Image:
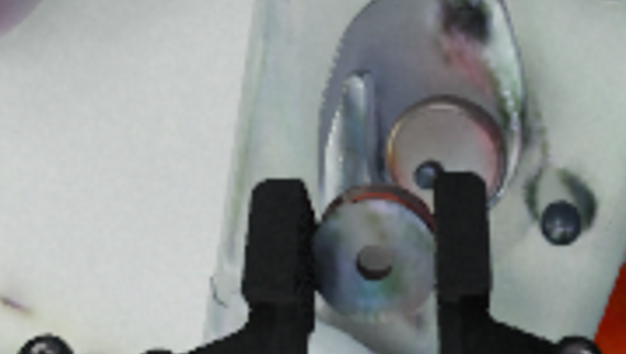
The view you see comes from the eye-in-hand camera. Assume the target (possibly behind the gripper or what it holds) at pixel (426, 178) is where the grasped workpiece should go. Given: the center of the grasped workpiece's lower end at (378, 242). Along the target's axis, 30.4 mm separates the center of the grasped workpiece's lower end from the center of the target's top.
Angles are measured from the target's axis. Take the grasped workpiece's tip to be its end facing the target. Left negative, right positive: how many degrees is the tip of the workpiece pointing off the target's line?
-15°
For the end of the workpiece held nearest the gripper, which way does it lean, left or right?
right
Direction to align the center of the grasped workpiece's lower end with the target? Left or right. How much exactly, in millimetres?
0.2 mm right
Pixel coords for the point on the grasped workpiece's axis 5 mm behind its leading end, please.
(376, 254)
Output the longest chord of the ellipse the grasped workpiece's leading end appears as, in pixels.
125
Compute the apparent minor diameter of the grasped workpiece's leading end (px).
118
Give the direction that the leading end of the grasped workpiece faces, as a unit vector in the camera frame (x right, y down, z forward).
[0.03, -0.22, 0.97]
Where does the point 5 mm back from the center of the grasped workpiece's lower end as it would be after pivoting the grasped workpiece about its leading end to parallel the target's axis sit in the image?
(368, 253)
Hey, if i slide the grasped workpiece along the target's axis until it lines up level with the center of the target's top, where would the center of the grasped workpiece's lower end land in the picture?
(424, 188)
